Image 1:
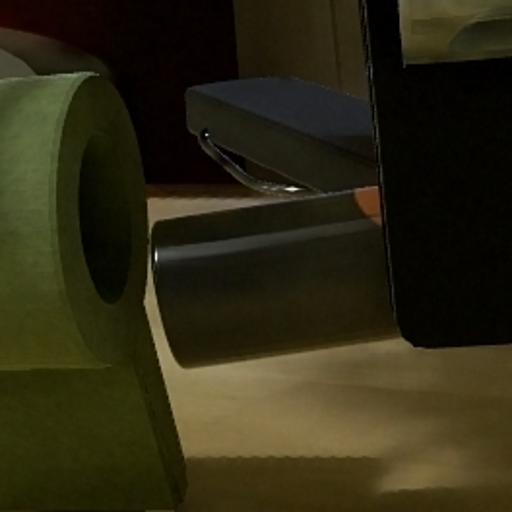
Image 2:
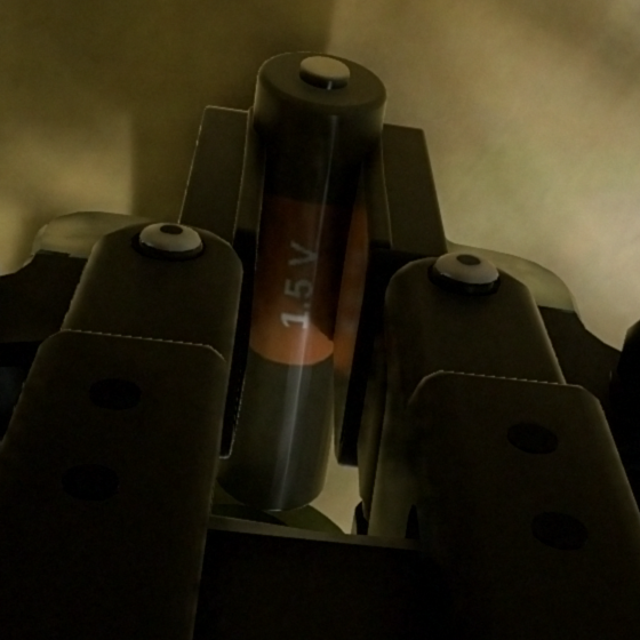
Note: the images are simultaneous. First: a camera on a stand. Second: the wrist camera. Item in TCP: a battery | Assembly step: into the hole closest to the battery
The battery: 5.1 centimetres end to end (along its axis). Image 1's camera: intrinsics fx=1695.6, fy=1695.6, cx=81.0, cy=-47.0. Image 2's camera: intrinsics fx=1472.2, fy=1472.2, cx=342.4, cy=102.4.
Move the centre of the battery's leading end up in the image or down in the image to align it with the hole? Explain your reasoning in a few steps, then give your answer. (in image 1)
Leading end at (160, 296), hole at (106, 217)
Gap along the axis ≈ 4.8 mm
Pushed straight in, it lands at (112, 298)
Its miss has a component of 81.3 px down in the image
Scale that way ≈ 10.61 px/mm
Offset = 81.3 / 10.61 = 7.7 mm
Answer: Up

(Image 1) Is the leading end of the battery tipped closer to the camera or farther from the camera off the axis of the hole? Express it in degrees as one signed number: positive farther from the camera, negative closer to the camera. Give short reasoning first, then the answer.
If it were straight, the battery would be seen about 73° from end-on
It's seen about 81° from end-on
Its rear end leans 81 - 73 = 8° farther from the camera, so its leading end points closer to the camera
Answer: -8
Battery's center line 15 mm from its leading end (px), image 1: (316, 268)
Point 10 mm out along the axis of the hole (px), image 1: (206, 212)
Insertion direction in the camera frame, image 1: [-0.94, 0.10, 0.32]
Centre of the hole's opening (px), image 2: (250, 550)
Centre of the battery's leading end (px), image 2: (267, 476)
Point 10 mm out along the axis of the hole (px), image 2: (276, 474)
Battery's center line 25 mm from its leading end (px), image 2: (299, 291)
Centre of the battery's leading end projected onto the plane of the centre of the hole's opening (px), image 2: (255, 511)
